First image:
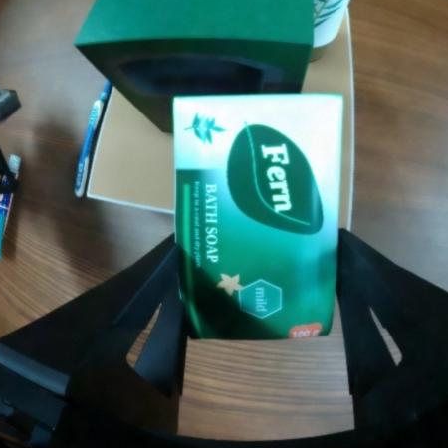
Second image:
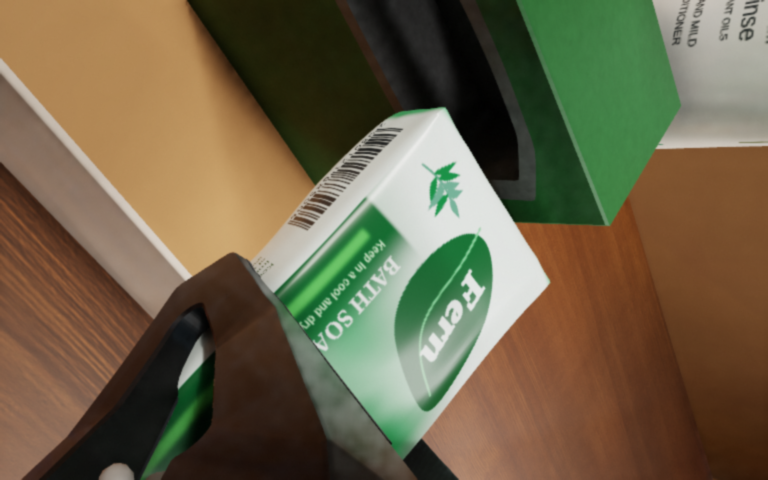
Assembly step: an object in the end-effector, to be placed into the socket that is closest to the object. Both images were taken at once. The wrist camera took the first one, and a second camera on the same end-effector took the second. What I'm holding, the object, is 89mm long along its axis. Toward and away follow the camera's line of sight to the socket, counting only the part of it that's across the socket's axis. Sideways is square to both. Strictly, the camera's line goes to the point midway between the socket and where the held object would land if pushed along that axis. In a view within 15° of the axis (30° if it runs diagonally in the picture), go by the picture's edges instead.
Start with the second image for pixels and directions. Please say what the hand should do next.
Tilt the object's tail end 13.9° towards the camera, pivoting on its leading end. Shift the object 24 mm left and 12 mm towards the camera. Then guide it straight in.
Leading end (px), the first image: [259, 97]
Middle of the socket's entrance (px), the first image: [191, 79]
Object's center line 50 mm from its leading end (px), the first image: [261, 239]
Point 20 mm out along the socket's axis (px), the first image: [181, 127]
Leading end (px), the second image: [477, 195]
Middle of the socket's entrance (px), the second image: [436, 79]
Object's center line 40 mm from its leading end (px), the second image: [363, 326]
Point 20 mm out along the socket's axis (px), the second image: [383, 133]
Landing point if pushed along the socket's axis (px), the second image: [493, 175]
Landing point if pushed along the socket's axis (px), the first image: [261, 79]
